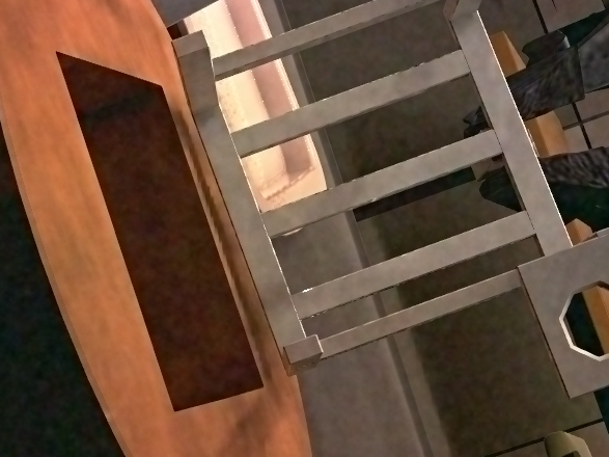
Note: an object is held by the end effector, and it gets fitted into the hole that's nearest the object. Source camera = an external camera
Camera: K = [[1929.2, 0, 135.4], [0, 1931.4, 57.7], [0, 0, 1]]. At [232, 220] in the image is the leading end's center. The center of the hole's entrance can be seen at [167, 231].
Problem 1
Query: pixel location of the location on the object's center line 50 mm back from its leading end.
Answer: [452, 140]

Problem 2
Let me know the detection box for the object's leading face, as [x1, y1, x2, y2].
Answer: [169, 40, 289, 377]

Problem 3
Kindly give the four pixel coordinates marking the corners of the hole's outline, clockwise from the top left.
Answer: [55, 50], [161, 85], [264, 387], [174, 412]

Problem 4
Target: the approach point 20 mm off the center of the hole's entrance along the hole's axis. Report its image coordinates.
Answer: [255, 199]

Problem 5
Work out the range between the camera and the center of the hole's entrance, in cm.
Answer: 40.7 cm

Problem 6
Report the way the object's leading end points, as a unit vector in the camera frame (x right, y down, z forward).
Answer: [-0.94, 0.34, 0.00]

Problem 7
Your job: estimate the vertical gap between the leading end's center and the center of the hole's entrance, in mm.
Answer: 11.5 mm

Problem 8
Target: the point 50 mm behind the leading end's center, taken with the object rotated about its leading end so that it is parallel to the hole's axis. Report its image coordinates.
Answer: [453, 140]

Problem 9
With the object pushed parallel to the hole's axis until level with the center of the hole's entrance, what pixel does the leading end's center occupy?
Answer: [184, 238]

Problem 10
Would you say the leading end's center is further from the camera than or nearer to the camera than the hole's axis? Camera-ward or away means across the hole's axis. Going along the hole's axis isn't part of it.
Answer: further

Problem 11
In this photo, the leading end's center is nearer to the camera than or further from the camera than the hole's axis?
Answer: further

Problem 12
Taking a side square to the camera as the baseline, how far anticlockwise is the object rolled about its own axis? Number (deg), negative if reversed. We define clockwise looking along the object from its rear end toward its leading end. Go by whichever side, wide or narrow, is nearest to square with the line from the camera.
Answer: -6

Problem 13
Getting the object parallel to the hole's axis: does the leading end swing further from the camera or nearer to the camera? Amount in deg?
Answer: further, 13°

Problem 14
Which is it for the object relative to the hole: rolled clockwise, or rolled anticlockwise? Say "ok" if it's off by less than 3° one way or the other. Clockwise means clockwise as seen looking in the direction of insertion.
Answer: ok
